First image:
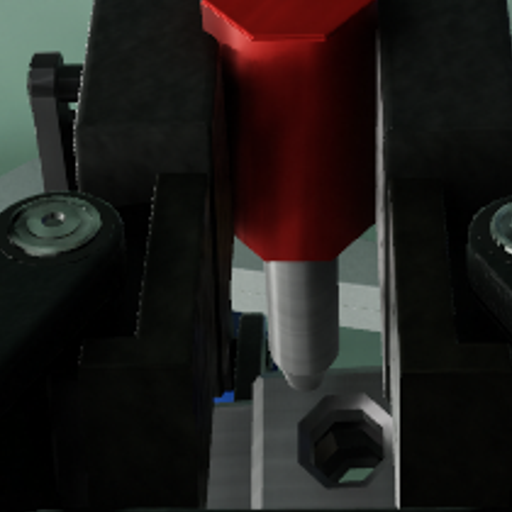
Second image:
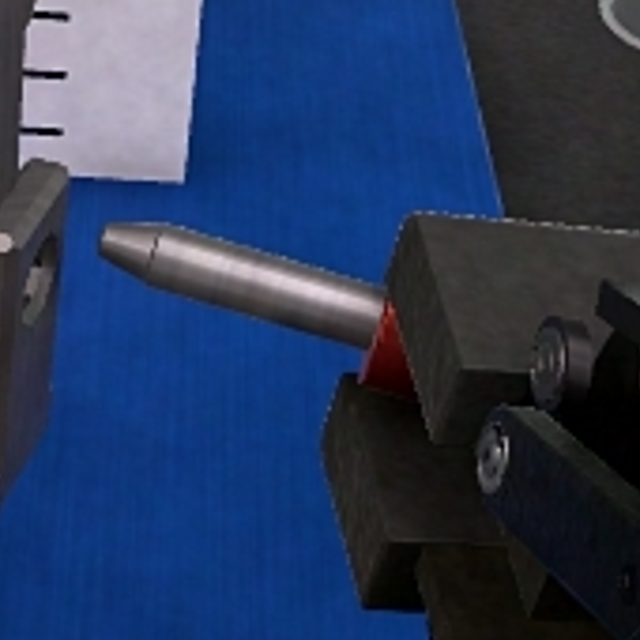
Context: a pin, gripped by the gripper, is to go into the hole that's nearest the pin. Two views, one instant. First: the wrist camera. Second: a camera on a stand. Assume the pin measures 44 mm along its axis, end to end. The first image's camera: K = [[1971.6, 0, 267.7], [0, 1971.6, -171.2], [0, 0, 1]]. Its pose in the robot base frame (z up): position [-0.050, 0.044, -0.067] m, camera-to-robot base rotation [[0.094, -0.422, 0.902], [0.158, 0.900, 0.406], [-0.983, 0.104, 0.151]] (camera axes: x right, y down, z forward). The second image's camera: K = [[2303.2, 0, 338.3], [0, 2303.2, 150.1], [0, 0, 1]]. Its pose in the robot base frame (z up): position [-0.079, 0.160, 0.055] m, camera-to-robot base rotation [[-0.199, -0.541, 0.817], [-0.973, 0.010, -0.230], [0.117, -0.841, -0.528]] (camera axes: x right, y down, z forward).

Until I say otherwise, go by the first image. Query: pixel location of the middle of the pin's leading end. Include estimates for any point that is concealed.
[305, 376]

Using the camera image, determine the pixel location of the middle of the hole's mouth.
[345, 440]

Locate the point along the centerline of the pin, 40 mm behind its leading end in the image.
[290, 13]

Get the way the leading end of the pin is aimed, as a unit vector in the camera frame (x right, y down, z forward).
[0.03, 0.72, 0.69]

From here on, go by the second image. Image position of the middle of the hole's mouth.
[39, 278]

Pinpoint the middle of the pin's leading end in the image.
[100, 238]

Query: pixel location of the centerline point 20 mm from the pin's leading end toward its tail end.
[355, 313]

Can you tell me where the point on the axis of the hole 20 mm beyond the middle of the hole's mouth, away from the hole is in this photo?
[295, 349]

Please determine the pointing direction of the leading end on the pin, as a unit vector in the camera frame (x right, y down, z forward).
[-0.96, -0.29, -0.03]

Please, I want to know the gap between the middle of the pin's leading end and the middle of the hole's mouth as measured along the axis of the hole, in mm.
3 mm

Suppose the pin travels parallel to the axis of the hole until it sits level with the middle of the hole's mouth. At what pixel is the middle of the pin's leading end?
[58, 226]

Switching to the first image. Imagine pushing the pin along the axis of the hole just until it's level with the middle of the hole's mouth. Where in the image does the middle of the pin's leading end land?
[312, 395]

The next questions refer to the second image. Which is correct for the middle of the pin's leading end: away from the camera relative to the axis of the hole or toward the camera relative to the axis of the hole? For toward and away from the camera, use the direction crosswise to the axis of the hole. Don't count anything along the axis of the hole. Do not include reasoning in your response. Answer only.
Away

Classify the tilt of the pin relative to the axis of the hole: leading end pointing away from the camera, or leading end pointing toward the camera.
Toward

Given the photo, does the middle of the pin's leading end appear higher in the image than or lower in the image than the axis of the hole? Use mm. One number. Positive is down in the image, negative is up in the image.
-4

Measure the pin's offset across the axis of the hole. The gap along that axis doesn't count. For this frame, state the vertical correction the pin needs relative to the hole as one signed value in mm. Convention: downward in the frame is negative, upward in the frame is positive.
-4 mm

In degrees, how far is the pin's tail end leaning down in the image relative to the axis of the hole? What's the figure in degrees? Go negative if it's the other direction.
+1

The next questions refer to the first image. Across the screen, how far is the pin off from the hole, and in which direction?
1 mm to the left

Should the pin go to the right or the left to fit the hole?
It should go to the right.

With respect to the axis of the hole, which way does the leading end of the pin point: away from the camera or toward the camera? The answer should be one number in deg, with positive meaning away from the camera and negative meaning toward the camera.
-5

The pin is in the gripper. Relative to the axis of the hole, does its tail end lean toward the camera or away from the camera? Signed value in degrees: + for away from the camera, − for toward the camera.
+5
